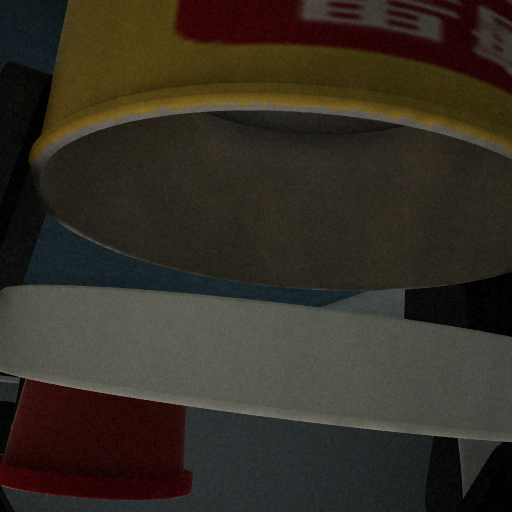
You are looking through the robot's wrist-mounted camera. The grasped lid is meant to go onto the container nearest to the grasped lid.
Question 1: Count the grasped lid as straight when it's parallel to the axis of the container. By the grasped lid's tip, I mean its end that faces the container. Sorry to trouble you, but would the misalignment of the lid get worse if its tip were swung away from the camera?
No

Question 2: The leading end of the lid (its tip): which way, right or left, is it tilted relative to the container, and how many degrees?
Right, 2°

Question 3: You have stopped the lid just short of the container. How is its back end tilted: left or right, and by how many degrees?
Left, 2°

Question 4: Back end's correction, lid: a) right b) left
a

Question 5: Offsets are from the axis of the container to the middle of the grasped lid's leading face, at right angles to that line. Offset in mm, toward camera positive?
-4.8 mm
